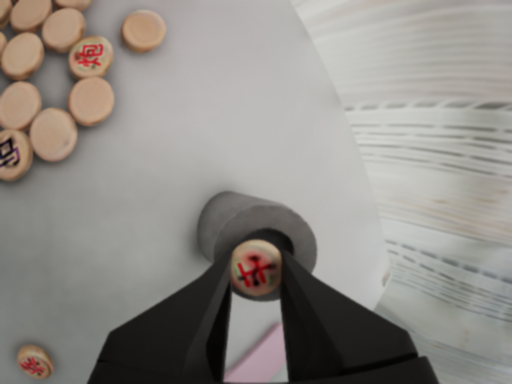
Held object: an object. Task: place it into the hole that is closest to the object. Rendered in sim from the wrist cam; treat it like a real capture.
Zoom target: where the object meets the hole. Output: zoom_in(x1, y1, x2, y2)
zoom_in(180, 200, 310, 330)
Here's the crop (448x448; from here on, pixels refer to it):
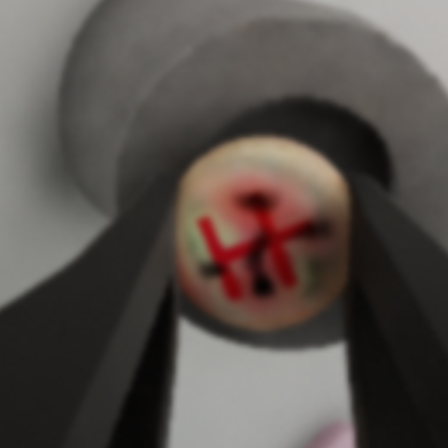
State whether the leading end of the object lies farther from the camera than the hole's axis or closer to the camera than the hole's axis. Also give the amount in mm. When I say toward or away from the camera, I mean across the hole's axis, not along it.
2 mm farther
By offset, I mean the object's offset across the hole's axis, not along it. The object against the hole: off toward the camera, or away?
away
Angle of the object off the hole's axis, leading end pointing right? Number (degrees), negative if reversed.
0
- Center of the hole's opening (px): (296, 197)
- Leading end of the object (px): (261, 222)
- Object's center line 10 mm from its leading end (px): (262, 244)
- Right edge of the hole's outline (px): (398, 180)
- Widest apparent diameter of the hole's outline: 207 px
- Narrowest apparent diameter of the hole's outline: 190 px
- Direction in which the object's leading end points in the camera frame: [-0.01, 0.00, 1.00]
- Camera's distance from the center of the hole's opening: 12.6 cm
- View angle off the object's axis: 17 deg
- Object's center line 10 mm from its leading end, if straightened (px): (264, 251)
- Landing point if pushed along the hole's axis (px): (261, 212)
